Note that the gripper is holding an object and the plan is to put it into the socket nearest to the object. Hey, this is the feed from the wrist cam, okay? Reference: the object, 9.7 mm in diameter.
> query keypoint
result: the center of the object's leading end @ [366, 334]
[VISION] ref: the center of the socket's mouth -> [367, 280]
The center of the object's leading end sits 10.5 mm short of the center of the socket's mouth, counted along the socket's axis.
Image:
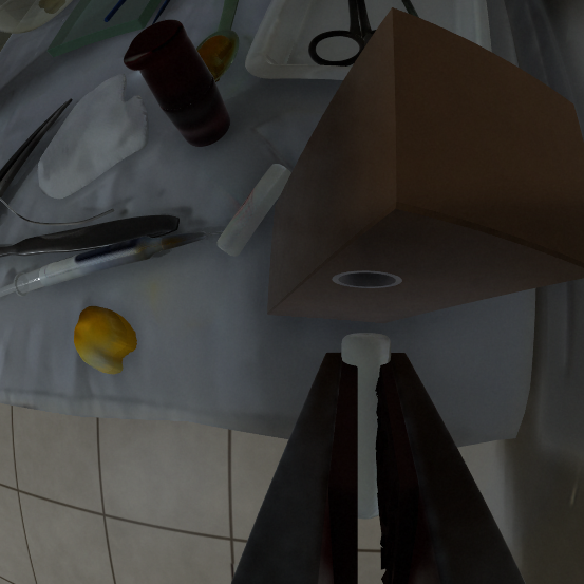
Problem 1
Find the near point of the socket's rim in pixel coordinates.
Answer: [367, 272]
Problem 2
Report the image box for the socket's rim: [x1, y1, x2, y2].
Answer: [338, 272, 395, 286]
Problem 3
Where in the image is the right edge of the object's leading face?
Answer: [390, 334]
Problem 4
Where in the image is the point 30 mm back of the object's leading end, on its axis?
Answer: [365, 473]
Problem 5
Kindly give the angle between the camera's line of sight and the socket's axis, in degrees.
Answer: 75.7°
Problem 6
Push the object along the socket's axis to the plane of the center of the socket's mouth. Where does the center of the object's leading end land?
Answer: [367, 282]
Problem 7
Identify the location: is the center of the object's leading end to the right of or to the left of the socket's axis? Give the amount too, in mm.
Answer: right, 0.1 mm
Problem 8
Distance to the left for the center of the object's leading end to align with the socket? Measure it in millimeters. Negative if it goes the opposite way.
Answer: +0.1
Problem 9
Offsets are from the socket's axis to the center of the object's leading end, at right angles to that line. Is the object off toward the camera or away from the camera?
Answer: away from the camera
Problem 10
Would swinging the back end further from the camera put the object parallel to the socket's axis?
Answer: no
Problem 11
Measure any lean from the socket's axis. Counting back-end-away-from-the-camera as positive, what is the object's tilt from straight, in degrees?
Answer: 12.1 degrees
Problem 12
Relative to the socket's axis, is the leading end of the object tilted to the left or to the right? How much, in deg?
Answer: left, 0.9°
